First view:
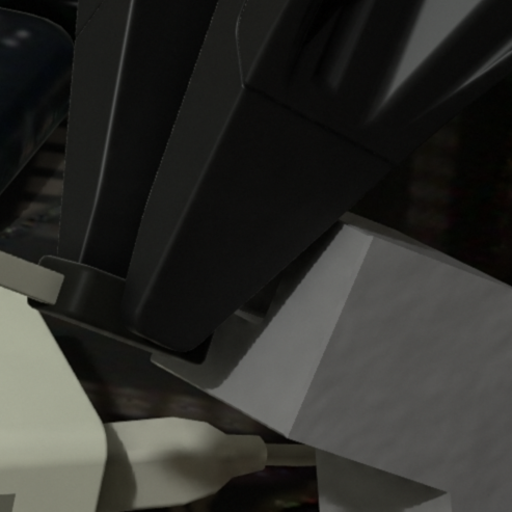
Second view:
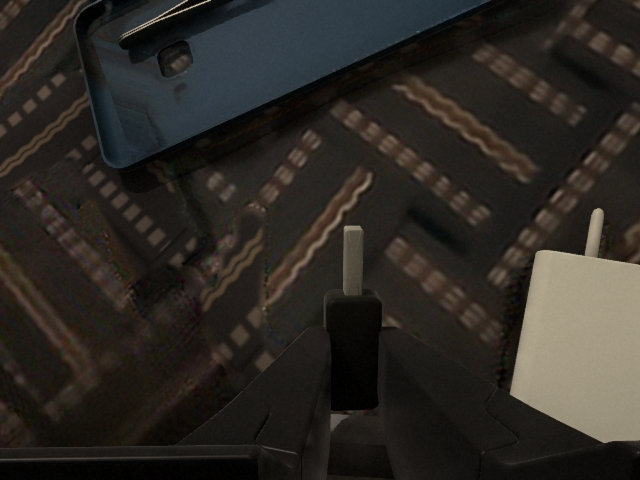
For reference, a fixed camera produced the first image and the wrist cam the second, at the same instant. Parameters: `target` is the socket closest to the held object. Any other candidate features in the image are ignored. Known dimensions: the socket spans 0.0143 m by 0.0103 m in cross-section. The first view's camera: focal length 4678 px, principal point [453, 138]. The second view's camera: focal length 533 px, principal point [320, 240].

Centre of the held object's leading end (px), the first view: [191, 336]
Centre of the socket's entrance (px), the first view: [245, 274]
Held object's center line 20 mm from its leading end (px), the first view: [76, 293]
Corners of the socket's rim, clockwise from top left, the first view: [229, 222], [292, 253], [260, 327], [198, 294]
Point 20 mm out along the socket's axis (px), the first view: [130, 232]
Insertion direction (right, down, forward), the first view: [0.70, 0.29, 0.66]
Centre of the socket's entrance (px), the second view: [362, 459]
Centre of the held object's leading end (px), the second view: [350, 403]
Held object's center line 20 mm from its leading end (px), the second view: [352, 312]
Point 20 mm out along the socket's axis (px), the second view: [364, 362]
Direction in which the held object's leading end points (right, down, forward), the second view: [0.00, 0.97, 0.23]
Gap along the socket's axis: 6 mm
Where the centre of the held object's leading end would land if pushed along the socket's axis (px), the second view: [350, 430]
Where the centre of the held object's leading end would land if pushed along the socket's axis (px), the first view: [226, 348]
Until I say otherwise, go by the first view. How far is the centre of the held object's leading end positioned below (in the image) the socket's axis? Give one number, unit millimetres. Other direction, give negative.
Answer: 10
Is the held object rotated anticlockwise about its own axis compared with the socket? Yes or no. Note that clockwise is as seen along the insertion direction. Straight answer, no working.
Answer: Yes
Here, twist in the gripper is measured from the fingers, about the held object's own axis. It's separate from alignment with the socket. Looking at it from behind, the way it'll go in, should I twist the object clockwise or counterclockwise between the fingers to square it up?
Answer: clockwise
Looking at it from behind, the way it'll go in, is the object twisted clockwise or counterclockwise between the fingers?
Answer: counterclockwise
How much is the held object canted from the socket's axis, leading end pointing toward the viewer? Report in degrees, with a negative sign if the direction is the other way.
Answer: 0
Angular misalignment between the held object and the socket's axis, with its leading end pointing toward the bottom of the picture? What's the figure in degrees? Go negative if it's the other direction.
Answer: 1
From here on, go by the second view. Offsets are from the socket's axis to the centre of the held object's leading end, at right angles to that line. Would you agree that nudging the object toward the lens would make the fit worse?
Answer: No
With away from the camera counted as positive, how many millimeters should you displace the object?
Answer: -10 mm
